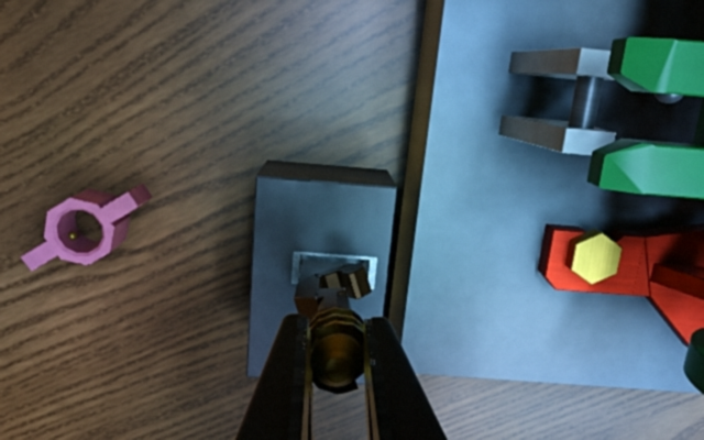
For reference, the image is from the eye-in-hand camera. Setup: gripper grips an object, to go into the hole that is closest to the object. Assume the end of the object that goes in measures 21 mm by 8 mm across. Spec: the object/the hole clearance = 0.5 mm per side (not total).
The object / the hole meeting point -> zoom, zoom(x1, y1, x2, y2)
zoom(220, 190, 470, 440)
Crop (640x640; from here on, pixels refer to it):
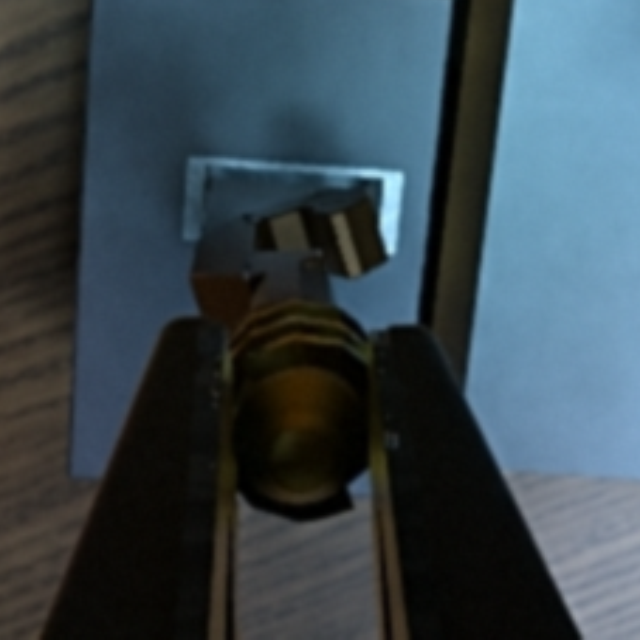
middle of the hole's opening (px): [292, 206]
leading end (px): [291, 232]
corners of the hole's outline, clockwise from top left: [205, 164], [384, 177], [378, 246], [200, 234]
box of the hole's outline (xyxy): [200, 164, 384, 246]
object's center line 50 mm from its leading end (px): [296, 355]
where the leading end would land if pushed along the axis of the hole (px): [291, 228]
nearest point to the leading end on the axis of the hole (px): [292, 209]
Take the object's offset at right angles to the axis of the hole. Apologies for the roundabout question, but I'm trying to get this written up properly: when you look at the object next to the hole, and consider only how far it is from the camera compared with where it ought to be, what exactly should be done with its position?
Move it closer to the camera
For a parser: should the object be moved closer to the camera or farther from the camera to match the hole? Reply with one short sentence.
It should be moved closer to the camera.
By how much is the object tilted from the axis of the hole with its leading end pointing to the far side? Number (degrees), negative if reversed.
8
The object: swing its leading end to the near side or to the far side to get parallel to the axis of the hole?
near side
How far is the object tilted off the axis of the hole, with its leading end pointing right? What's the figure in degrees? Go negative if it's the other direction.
0
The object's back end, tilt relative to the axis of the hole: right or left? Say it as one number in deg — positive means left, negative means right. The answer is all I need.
0
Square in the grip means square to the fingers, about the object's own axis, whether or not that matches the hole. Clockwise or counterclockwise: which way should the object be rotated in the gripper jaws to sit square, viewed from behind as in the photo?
Clockwise
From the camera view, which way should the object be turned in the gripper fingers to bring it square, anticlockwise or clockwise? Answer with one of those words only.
clockwise
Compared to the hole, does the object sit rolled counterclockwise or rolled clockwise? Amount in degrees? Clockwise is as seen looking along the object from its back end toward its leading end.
counterclockwise, 22 degrees
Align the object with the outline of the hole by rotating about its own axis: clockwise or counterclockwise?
clockwise
